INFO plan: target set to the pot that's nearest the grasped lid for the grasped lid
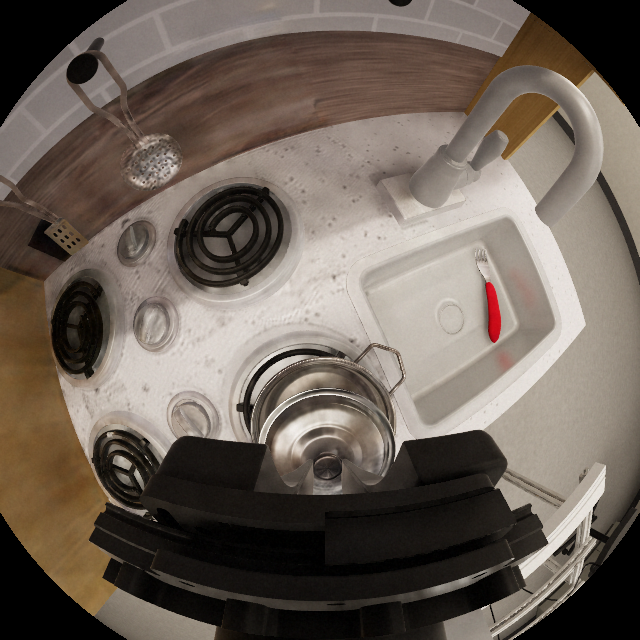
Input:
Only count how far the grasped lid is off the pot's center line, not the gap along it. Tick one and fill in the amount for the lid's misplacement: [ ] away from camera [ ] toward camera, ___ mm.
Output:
Away from camera, 15 mm
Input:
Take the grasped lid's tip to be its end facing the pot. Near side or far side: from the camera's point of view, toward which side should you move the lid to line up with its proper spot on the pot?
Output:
Near side
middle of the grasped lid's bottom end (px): (327, 454)
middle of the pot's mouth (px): (324, 430)
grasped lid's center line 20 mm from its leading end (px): (327, 467)
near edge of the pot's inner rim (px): (309, 361)
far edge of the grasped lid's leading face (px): (340, 508)
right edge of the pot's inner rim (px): (393, 413)
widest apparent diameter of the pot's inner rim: 141 px
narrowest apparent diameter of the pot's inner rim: 129 px
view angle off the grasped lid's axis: 23°
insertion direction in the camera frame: [-0.06, 0.12, 0.99]
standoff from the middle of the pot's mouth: 6 mm
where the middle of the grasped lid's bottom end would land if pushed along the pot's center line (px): (326, 451)
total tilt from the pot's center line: 4°
